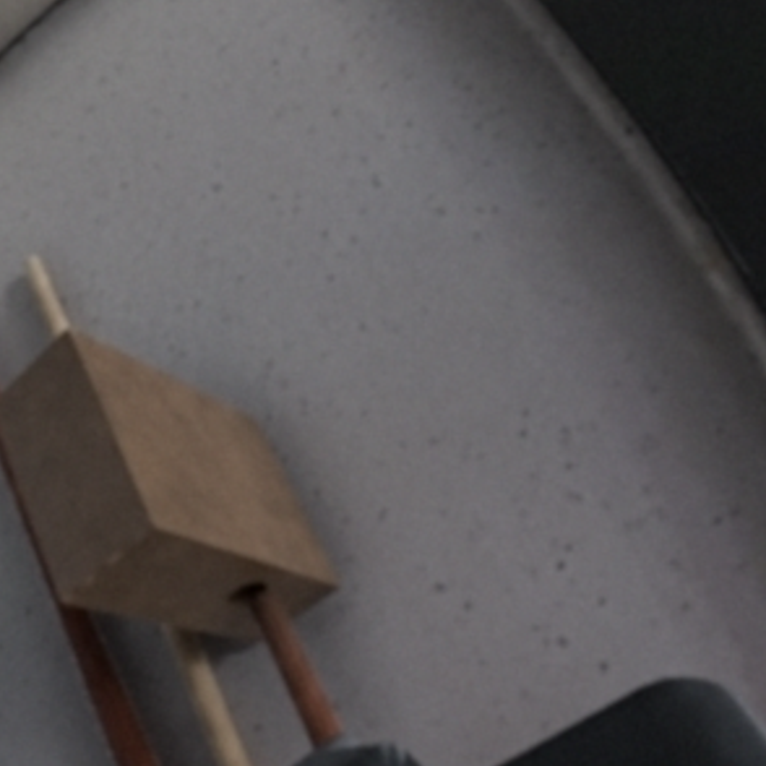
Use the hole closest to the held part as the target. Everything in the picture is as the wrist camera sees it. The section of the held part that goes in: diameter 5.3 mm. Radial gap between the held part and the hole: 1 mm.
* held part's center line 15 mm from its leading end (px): (300, 680)
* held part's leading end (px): (261, 598)
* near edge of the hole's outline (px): (242, 586)
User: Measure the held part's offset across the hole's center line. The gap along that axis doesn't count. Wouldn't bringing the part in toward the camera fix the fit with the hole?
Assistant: Yes
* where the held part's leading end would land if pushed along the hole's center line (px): (259, 594)
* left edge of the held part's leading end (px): (247, 604)
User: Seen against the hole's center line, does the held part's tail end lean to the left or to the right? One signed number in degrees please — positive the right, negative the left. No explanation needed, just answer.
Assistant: 0.3
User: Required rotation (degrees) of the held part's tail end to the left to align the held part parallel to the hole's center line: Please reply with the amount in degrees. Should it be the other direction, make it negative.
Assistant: 0.3
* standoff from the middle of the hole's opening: 0.8 mm
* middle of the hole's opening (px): (246, 595)
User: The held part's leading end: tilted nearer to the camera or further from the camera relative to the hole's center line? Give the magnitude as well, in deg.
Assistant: 0.6 deg nearer
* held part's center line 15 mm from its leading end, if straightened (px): (299, 680)
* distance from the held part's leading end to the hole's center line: 2.5 mm
